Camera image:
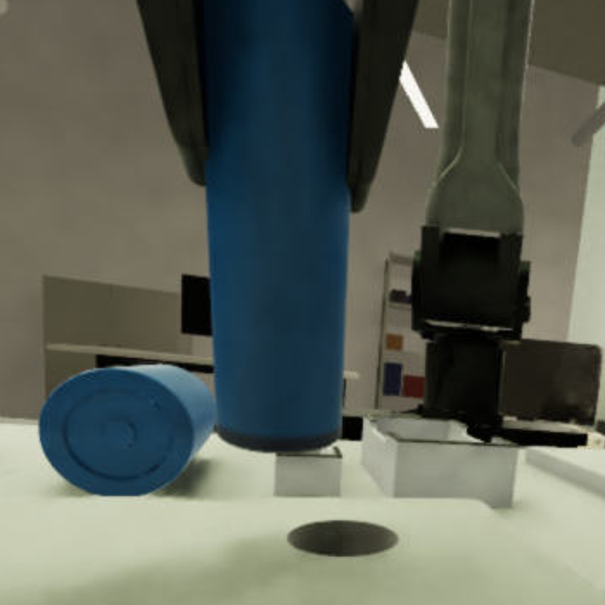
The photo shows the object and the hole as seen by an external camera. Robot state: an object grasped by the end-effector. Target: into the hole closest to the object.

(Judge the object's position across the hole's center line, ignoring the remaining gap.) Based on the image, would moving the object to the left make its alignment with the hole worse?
Yes
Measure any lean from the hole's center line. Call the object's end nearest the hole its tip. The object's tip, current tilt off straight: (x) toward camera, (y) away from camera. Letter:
y
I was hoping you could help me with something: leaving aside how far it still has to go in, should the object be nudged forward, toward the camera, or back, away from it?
back
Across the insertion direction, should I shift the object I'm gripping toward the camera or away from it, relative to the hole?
I should shift it away from the camera.
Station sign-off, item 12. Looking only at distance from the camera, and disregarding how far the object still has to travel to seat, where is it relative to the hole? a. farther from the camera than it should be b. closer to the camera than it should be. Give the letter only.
b
